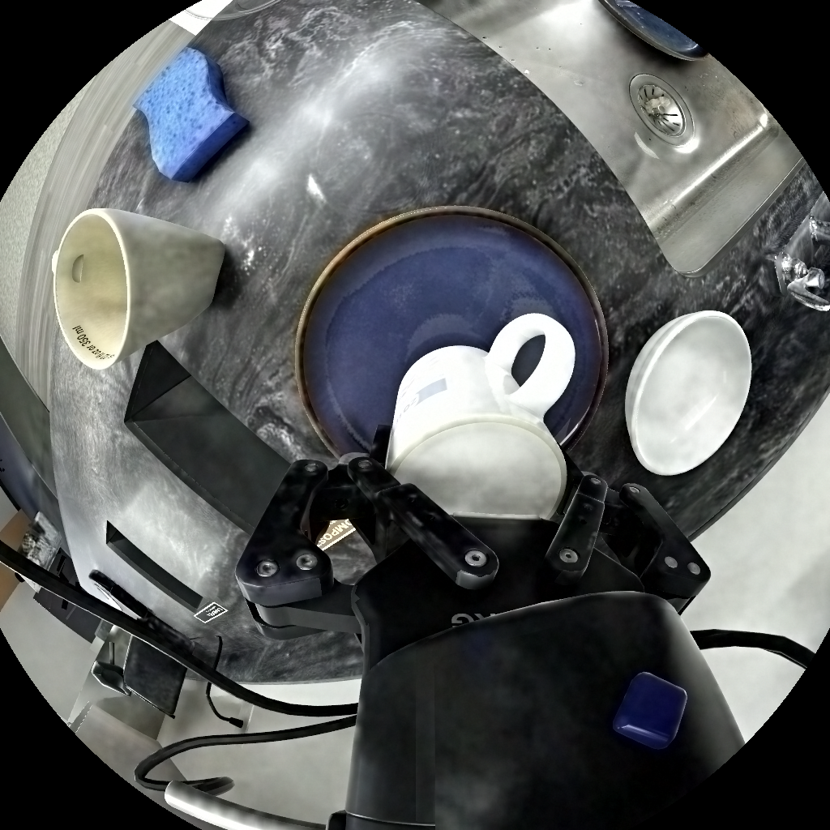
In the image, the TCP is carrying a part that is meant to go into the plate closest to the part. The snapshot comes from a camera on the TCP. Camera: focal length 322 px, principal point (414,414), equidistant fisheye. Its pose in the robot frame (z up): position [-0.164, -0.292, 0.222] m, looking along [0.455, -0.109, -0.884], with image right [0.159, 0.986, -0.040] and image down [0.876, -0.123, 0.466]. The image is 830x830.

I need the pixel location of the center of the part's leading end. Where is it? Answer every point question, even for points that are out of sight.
(457,403)
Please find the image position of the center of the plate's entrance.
(456,380)
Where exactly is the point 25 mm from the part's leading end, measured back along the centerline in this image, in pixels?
(461,421)
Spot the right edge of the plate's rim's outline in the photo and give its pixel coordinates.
(604,353)
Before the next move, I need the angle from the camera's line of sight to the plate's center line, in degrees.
22
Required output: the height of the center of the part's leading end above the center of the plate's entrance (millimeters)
1
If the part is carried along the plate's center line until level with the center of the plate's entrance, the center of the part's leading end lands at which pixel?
(457,402)
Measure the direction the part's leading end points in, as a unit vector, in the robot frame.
[0.00, -0.02, -1.00]
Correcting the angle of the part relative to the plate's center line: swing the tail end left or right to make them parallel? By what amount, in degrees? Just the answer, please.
1° left
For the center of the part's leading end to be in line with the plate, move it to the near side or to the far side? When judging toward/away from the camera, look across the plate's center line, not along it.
Near side
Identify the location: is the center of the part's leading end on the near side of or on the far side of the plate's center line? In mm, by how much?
16 mm to the far side
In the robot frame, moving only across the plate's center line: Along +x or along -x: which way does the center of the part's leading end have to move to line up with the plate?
-x
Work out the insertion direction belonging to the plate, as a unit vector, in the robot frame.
[0.00, 0.00, -1.00]
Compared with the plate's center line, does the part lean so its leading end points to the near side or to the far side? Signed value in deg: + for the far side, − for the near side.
0
